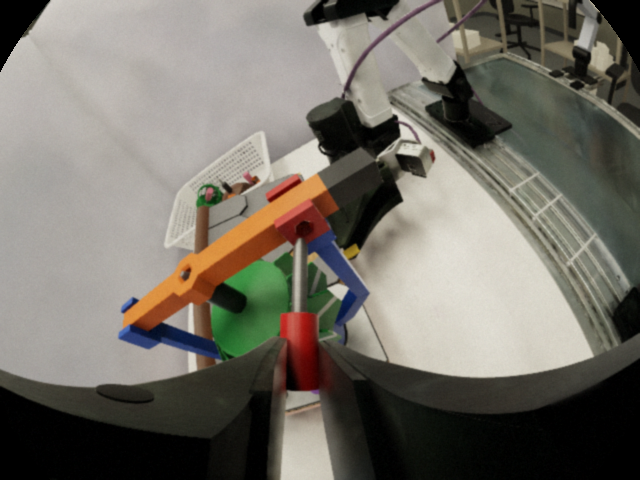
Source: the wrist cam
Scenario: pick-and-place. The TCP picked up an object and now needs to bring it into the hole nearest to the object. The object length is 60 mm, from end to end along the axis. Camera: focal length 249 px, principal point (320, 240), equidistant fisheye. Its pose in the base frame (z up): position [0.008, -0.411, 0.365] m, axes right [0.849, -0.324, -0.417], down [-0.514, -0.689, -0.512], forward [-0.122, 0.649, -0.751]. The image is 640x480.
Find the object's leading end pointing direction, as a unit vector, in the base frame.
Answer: [0.40, 0.91, 0.13]
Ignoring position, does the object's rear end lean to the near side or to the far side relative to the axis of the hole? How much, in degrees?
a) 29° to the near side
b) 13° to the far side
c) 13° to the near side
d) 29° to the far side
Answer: b
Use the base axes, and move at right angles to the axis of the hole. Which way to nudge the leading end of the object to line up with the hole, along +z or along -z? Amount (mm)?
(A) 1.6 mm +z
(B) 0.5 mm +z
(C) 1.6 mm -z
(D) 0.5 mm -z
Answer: A
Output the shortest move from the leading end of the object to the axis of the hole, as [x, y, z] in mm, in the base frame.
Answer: [3.5, 0.0, 1.6]
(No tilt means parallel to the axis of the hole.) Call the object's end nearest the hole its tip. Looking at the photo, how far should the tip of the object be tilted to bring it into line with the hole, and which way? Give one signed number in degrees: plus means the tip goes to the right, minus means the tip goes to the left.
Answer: -21°
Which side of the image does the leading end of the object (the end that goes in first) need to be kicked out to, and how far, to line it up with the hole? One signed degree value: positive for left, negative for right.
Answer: 21°
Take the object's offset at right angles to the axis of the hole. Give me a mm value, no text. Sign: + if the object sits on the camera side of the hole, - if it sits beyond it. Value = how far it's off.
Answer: -2.3
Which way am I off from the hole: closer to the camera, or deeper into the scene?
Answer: Deeper into the scene.
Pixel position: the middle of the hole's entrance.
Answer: (304, 229)
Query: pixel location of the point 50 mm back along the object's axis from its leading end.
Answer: (299, 362)
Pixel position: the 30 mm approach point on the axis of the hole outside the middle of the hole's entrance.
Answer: (328, 286)
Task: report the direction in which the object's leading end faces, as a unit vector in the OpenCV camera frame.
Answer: [-0.01, -0.90, 0.44]
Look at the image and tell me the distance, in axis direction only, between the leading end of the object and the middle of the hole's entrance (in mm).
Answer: 2.6 mm
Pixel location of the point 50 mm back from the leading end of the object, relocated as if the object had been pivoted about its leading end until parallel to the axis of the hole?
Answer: (346, 349)
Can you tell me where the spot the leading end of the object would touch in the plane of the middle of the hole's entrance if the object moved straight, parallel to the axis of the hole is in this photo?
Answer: (299, 235)
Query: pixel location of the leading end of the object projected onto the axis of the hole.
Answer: (306, 233)
